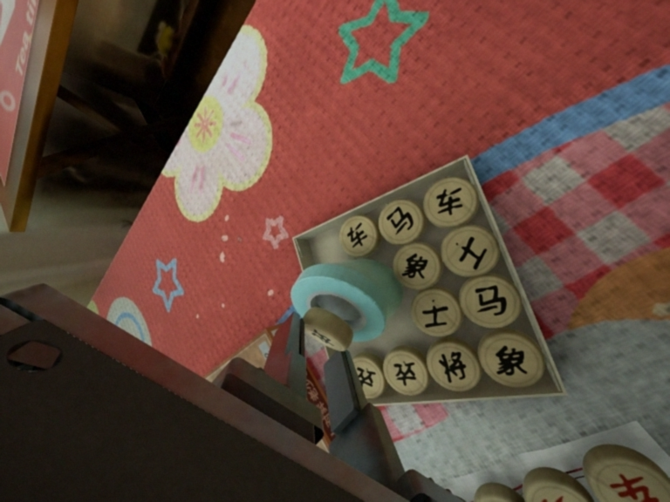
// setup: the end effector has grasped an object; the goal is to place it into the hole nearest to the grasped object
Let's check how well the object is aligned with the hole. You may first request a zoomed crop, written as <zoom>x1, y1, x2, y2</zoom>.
<zoom>300, 250, 410, 360</zoom>
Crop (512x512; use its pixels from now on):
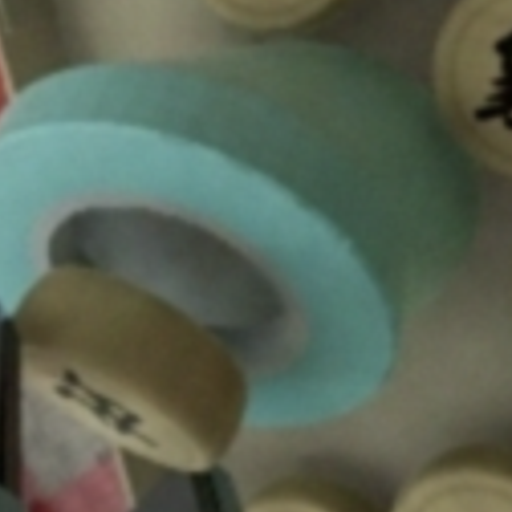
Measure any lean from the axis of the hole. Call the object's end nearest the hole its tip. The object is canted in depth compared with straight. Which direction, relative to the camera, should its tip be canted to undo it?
Away from the camera
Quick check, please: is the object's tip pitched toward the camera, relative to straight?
Yes
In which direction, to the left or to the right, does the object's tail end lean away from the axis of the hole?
left
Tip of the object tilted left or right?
Right
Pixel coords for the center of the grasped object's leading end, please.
(149, 326)
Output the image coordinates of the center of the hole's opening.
(164, 291)
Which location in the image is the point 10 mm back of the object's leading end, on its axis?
(107, 402)
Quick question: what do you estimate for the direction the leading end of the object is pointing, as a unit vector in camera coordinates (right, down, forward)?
[0.48, -0.73, 0.49]
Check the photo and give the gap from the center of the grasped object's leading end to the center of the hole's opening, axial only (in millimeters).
5.2
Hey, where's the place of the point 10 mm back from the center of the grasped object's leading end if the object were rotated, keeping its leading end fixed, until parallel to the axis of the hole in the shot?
(118, 400)
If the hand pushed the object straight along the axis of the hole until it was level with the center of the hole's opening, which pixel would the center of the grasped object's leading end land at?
(165, 290)
